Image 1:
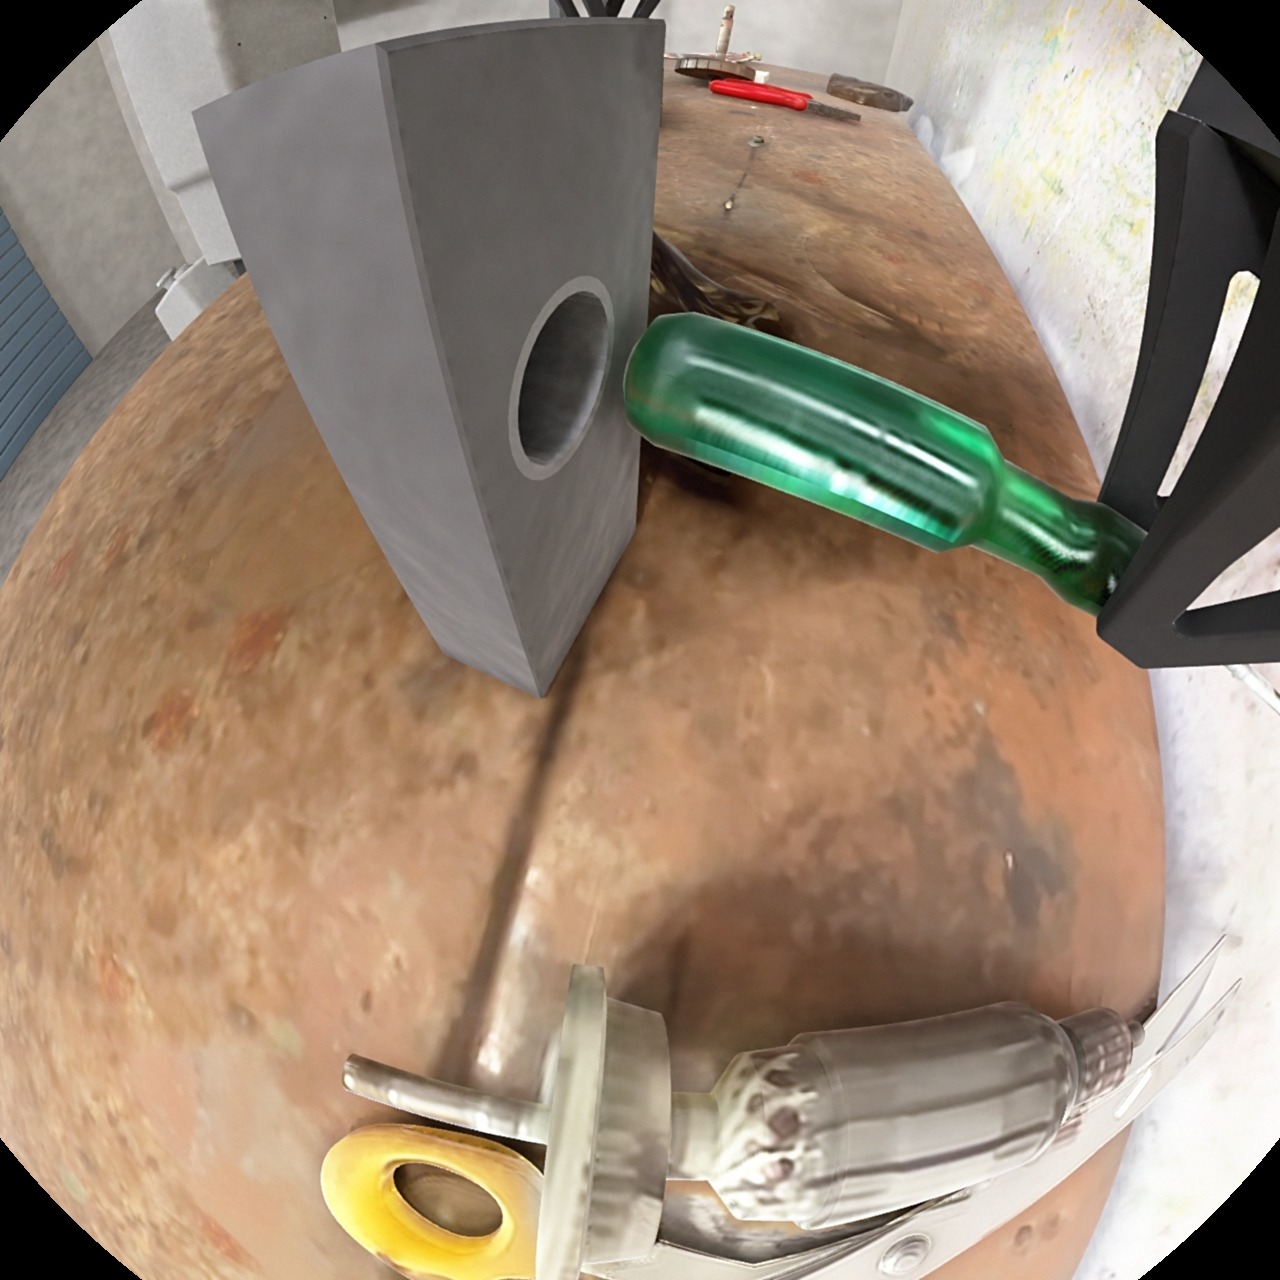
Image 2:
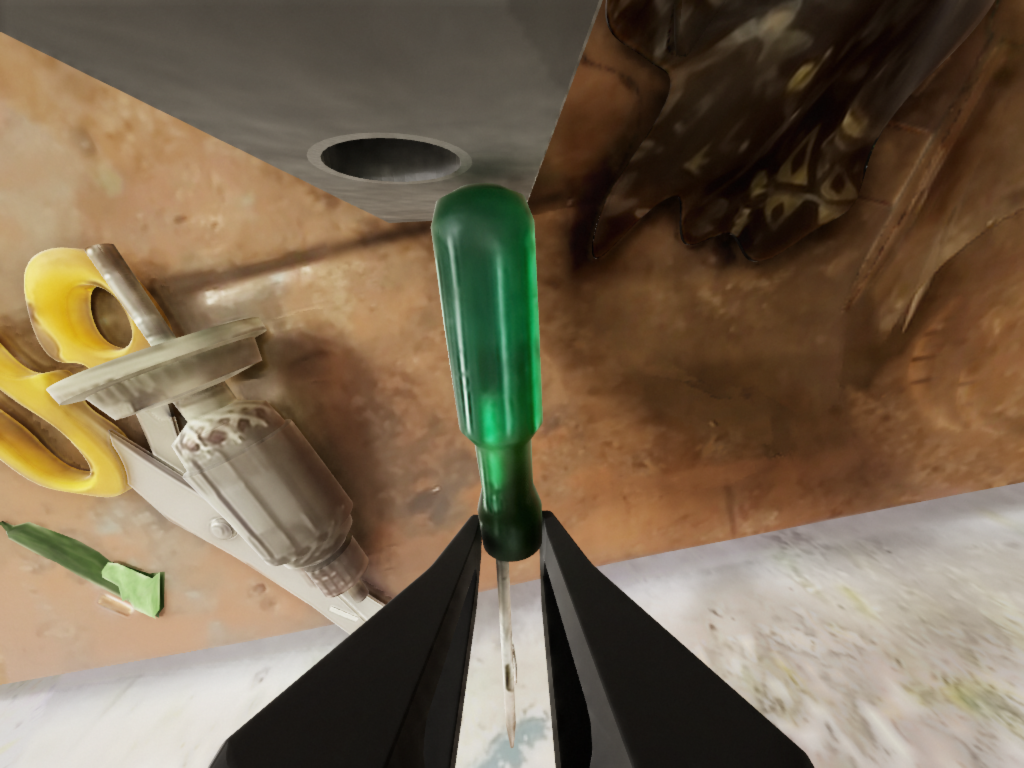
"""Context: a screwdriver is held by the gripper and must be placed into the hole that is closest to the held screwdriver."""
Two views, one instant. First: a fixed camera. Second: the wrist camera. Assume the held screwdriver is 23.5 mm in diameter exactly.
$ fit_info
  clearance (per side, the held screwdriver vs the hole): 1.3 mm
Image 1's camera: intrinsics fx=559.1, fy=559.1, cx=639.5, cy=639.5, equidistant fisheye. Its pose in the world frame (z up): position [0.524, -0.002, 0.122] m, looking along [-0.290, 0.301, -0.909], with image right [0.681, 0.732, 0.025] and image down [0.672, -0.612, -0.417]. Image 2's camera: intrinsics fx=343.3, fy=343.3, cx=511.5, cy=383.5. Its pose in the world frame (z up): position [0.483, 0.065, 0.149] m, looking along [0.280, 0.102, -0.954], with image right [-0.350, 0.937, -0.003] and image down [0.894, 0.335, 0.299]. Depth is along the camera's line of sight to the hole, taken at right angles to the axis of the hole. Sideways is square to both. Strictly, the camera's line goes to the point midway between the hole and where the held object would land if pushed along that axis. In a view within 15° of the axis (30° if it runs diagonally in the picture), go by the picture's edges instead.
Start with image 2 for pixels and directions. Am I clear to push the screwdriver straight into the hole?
Not yet. Move the screwdriver 17.0 mm left and 4.8 mm closer to the camera. Then guide it straight in.
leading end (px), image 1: (632, 366)
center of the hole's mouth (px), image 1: (567, 379)
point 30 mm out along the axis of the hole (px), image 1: (773, 443)
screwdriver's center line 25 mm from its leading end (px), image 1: (777, 411)
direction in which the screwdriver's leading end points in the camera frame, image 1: [-0.92, -0.36, 0.13]
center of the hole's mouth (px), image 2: (394, 163)
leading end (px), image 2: (479, 186)
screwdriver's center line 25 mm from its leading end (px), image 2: (489, 301)
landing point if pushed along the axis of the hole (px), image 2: (478, 170)
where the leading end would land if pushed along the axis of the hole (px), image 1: (616, 361)
